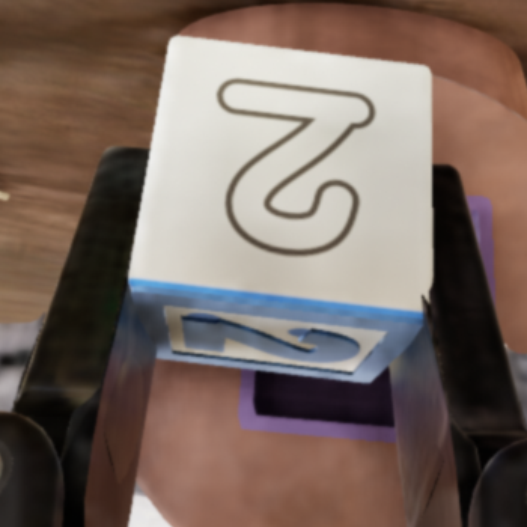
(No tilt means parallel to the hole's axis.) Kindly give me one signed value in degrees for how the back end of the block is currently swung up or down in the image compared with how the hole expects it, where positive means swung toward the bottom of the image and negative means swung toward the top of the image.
-5°
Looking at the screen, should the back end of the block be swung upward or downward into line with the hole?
downward
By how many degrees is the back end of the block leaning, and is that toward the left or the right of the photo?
2°, toward the right.
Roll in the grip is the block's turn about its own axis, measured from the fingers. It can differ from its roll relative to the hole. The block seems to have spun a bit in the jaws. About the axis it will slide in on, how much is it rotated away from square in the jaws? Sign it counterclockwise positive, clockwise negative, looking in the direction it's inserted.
-2°
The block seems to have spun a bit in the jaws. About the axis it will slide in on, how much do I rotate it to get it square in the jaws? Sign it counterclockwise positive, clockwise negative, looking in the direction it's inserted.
2°
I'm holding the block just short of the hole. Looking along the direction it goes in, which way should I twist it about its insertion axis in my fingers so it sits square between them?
Counterclockwise
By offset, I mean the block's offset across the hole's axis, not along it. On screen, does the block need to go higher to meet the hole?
No
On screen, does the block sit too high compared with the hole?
Yes
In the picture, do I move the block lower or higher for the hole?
Move it lower in the picture.
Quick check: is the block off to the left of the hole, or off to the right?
It's off to the left.
